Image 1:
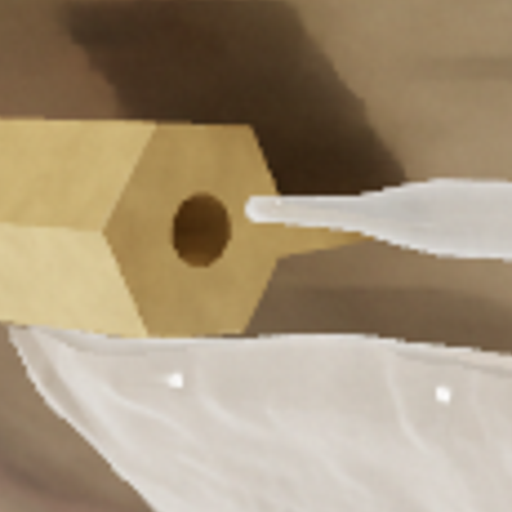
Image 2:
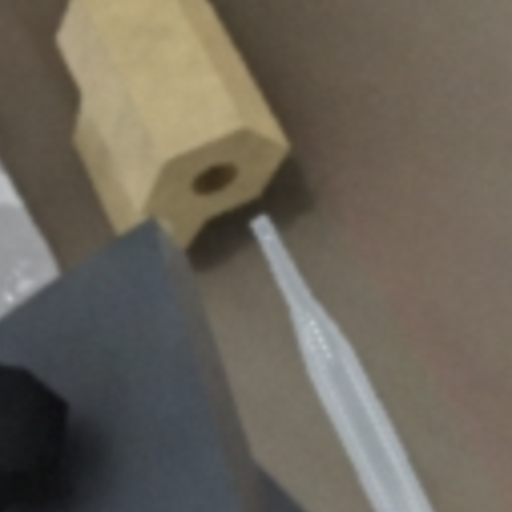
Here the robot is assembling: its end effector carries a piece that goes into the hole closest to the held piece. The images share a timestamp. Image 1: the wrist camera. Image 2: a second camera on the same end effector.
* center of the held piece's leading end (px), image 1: (256, 208)
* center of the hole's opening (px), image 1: (201, 230)
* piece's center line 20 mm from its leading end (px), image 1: (399, 215)
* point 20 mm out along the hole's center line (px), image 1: (334, 240)
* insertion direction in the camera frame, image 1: [-0.78, -0.01, 0.63]
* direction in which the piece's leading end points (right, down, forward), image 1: [-0.79, 0.00, 0.62]
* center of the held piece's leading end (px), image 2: (259, 221)
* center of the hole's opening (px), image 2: (214, 179)
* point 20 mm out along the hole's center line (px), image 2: (265, 280)
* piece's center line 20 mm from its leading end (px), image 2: (313, 328)
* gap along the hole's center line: 10 mm
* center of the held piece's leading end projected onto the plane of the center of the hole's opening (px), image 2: (233, 171)
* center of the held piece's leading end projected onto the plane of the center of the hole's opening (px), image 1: (190, 204)
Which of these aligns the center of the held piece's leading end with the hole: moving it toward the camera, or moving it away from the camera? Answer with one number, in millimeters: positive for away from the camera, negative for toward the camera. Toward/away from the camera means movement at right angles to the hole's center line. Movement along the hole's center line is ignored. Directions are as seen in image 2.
0
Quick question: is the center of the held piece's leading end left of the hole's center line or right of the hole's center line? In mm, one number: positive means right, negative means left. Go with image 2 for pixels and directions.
3
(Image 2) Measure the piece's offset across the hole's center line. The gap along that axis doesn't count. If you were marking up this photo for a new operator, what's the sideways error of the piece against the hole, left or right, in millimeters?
Right, 3 mm
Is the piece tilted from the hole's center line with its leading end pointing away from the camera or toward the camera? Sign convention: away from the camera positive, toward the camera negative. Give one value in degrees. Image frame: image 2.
-1
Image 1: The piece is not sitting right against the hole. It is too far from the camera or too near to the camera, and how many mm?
Too near to the camera, by 2 mm.
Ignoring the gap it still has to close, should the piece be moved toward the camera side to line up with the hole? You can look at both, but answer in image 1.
No
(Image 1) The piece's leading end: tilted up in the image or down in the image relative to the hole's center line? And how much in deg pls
1 degree down
